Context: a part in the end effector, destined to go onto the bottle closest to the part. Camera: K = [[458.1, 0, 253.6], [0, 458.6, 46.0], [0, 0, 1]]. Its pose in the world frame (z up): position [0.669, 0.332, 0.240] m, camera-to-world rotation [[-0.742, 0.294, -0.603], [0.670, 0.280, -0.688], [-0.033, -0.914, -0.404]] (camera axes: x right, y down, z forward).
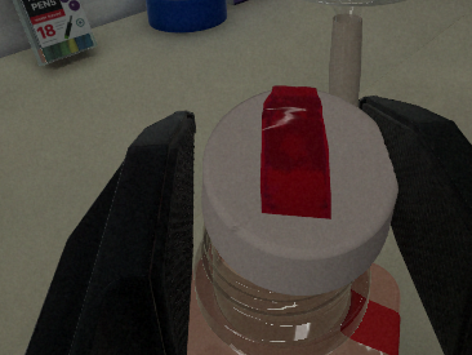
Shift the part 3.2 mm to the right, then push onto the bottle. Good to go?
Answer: Not yet. That move goes the wrong way. Tilt the part's top 3 degrees to the left and 19 degrees away from the viewer, pivoting on its bottom. Shift the part 3.2 mm to the left. Then guide it straight on.
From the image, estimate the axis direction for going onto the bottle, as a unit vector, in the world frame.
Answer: [0.00, 0.00, -1.00]
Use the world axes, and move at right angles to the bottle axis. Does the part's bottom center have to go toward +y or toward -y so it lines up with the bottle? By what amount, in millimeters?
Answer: 2.7 mm -y
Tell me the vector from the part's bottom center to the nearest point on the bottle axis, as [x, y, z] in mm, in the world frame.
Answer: [1.9, -2.7, 0.0]
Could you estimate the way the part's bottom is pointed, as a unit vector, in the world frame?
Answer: [-0.20, -0.26, -0.94]
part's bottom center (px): x=295, y=195
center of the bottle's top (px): x=281, y=222
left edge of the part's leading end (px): x=202, y=191
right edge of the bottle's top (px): x=361, y=224
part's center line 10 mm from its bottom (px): x=298, y=170
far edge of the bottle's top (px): x=281, y=171
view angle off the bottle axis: 45 degrees
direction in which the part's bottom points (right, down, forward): [0.01, 0.73, 0.68]
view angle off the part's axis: 29 degrees
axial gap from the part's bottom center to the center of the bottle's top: 8.4 mm
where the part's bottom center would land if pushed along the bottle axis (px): x=295, y=225
